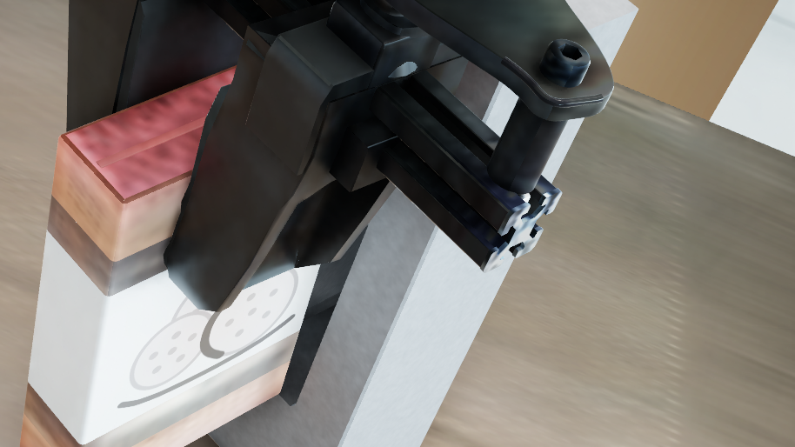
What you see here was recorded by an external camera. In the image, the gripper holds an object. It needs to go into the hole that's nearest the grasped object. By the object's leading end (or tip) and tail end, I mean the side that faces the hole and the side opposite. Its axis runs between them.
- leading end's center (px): (294, 231)
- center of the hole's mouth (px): (318, 236)
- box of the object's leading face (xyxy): [228, 33, 376, 397]
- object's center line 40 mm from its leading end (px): (99, 325)
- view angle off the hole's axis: 51.8°
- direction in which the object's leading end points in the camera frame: [0.73, -0.37, 0.57]
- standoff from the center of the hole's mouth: 4 mm
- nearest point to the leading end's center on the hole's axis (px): (301, 244)
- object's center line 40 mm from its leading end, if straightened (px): (105, 317)
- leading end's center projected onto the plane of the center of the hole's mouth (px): (311, 223)
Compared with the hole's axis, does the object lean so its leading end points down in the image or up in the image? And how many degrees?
up, 0.9°
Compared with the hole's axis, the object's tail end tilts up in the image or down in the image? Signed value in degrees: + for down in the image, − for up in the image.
0.9
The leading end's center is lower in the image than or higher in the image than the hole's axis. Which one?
higher
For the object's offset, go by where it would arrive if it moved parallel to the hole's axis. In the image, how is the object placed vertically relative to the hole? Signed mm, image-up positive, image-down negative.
+3 mm
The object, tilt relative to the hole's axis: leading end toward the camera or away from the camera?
toward
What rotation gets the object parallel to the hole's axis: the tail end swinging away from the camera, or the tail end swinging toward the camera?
toward
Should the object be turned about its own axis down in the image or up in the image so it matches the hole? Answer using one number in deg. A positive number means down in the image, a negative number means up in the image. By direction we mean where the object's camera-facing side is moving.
0.2
